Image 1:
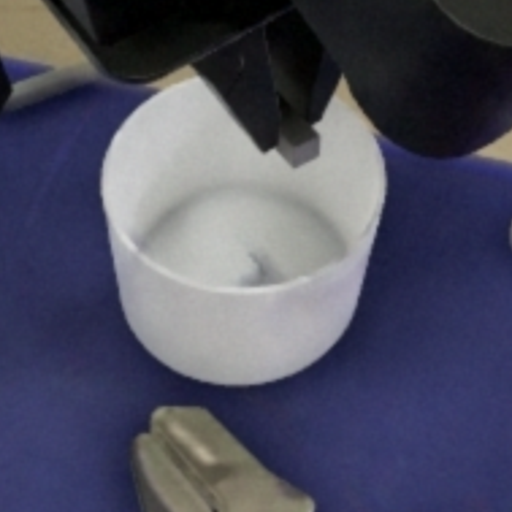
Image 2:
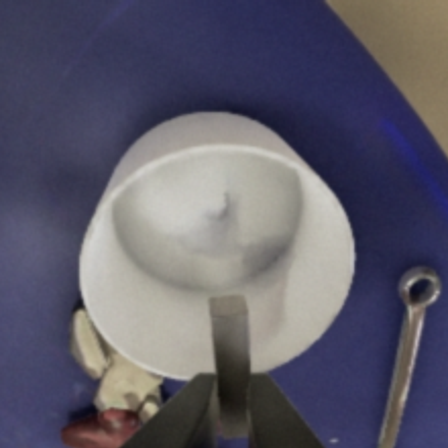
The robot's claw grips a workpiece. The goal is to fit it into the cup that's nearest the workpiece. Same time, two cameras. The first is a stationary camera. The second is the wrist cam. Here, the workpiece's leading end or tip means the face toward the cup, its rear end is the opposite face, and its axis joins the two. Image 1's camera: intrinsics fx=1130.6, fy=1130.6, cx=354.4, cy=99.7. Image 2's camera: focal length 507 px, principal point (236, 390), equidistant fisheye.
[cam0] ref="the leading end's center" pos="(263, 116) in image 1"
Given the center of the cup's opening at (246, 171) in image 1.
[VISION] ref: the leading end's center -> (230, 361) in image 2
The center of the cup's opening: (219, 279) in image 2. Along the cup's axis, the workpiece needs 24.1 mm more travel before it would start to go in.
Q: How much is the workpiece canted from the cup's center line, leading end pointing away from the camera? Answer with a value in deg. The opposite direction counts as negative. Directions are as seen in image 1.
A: -1
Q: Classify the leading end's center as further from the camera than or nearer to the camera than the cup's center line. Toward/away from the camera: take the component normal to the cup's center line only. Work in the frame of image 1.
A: Nearer
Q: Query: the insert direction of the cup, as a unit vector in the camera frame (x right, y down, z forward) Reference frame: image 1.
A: [-0.09, 0.69, 0.72]
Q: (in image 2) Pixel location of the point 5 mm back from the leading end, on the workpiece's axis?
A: (233, 377)
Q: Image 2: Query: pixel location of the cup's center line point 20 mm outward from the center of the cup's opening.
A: (226, 329)
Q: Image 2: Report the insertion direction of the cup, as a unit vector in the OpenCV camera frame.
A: [-0.10, -0.69, 0.72]
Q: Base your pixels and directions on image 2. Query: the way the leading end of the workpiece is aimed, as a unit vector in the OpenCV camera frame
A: [-0.11, -0.67, 0.73]
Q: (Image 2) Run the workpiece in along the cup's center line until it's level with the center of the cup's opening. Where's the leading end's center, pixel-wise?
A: (221, 298)
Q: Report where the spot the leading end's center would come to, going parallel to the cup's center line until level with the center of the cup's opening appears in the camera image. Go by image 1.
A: (260, 186)
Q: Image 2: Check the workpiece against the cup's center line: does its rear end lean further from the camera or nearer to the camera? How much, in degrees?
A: Nearer, 1°
